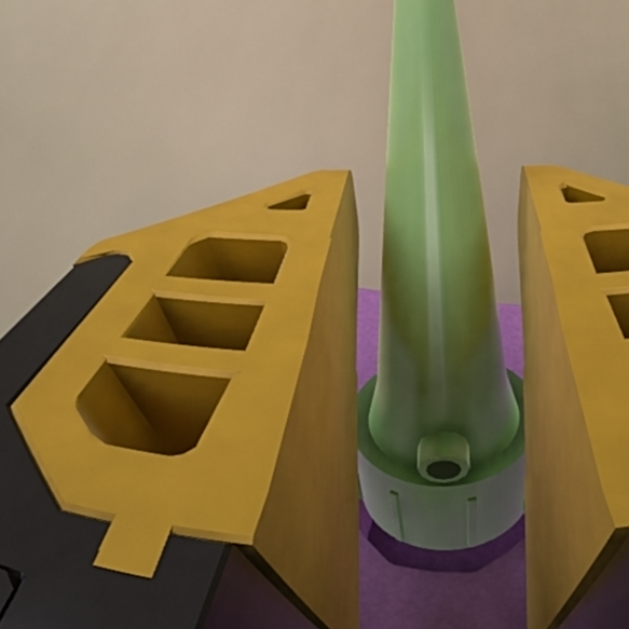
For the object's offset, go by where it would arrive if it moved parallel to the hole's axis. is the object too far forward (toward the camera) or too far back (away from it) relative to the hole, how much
too far forward, 3 mm

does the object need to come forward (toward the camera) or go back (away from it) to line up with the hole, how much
back, 3 mm

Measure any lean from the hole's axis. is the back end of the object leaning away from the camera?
yes

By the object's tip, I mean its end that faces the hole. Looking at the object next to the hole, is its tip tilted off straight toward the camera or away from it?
Its tip is tilted off toward the camera.
